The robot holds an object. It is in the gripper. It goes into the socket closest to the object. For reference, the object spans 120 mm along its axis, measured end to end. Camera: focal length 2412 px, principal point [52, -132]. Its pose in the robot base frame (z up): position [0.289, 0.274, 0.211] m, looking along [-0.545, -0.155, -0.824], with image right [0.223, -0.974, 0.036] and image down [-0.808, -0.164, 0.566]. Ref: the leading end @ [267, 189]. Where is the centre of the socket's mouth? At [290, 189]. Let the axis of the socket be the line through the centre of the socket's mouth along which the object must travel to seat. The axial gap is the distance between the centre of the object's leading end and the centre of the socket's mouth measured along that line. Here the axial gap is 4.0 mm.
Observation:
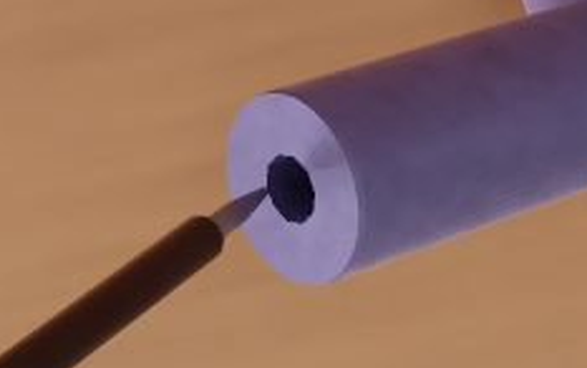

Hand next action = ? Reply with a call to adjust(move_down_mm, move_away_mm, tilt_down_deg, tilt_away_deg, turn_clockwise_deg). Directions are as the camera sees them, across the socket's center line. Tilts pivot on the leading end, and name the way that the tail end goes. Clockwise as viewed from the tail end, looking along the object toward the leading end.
adjust(0.6, 2.0, -10, 20, 0)
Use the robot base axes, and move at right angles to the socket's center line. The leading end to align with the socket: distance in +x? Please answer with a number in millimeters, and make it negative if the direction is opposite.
-2.0
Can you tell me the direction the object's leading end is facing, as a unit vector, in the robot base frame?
[-0.16, -0.59, -0.79]
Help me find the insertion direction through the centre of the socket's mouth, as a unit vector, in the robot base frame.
[0.00, -0.84, -0.54]
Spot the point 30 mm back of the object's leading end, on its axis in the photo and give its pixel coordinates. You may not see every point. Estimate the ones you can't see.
[90, 321]
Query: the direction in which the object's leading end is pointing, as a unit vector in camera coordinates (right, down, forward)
[0.51, -0.22, 0.83]
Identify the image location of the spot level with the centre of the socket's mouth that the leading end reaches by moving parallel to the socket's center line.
[302, 177]
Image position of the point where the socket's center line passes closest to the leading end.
[255, 200]
